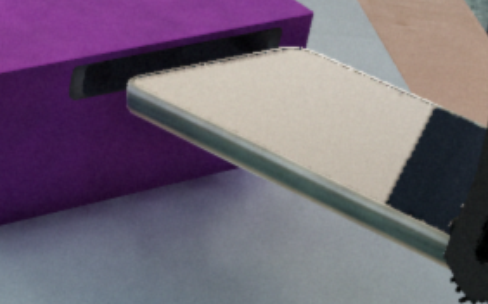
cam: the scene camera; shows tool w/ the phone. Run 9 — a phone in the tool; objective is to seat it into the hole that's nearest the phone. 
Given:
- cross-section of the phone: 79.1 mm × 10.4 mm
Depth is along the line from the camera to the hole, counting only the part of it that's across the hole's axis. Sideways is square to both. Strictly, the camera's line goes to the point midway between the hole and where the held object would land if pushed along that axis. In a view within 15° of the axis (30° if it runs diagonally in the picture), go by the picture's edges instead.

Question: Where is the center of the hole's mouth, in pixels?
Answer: (178, 62)
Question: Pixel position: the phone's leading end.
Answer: (208, 74)
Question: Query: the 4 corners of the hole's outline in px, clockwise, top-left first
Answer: (86, 66), (271, 30), (265, 59), (80, 97)
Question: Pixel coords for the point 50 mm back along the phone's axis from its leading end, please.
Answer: (311, 121)
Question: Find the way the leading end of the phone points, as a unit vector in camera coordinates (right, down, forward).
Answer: [-0.69, -0.29, 0.66]
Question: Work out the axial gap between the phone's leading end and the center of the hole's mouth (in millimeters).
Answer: 10 mm
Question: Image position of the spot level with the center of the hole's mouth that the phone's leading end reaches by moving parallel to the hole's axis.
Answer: (189, 60)
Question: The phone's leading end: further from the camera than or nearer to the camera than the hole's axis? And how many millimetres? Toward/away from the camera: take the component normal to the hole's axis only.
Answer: Further, 4 mm
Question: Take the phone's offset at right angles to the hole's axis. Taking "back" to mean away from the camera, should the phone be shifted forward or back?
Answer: forward
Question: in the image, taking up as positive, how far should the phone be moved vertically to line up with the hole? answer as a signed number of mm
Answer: -3 mm
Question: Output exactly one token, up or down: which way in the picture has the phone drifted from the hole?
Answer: up
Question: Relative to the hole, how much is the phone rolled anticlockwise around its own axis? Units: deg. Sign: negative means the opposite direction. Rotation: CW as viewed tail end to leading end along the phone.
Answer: 0
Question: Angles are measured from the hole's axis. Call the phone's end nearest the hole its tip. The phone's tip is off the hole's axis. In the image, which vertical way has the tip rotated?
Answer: Down
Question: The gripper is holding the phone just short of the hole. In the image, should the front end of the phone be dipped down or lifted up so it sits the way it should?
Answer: up
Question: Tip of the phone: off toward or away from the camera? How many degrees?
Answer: Away, 5°
